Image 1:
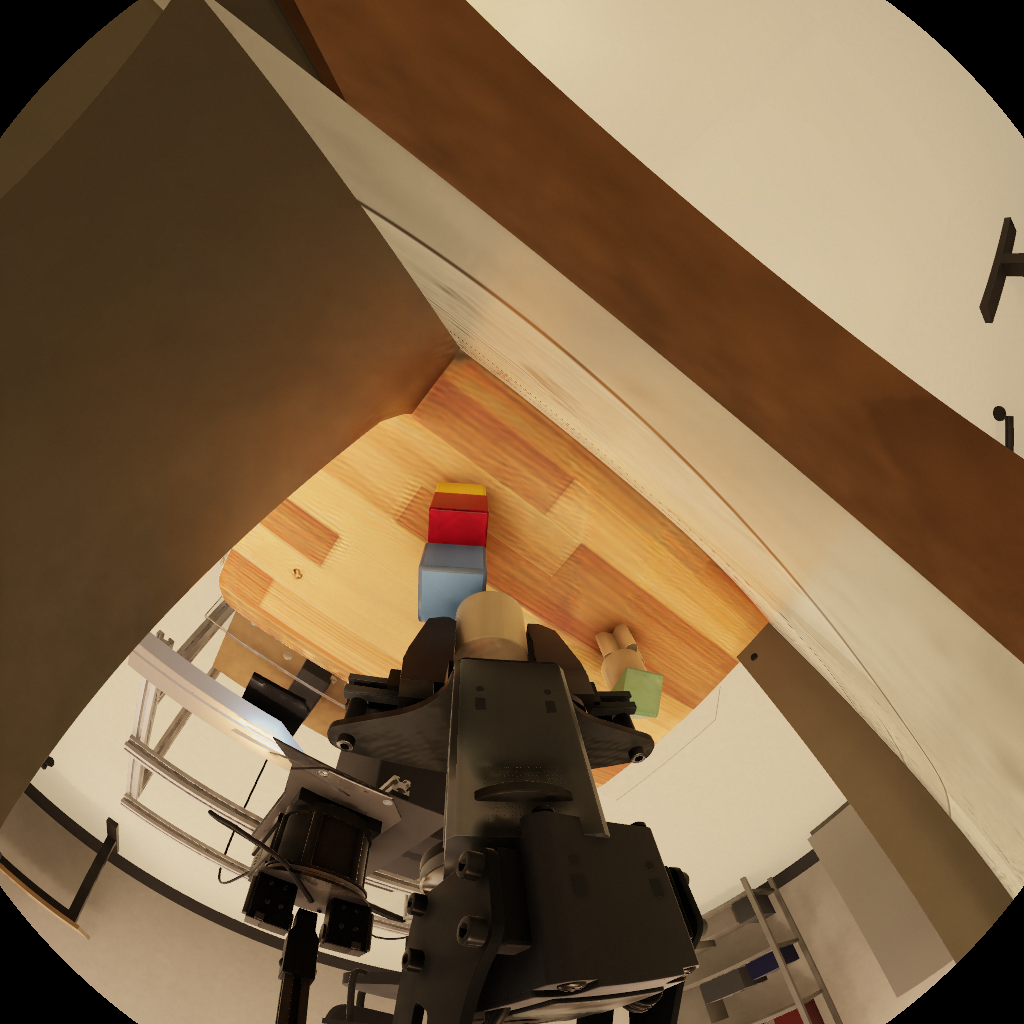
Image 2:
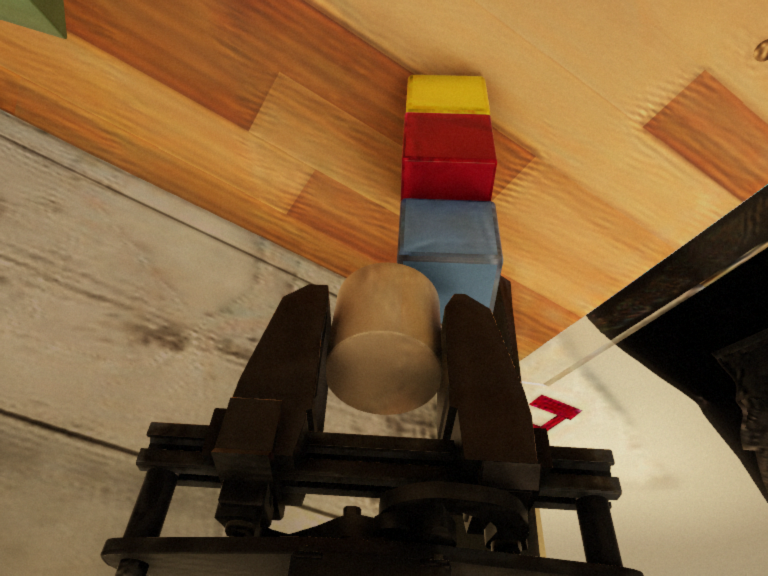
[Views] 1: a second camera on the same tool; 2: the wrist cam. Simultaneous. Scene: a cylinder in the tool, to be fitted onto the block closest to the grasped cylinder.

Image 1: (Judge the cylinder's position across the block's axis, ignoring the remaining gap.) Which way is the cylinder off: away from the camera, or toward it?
away
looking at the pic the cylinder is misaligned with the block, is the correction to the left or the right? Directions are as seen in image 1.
to the left
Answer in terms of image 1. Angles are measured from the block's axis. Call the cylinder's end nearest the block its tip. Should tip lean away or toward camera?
away
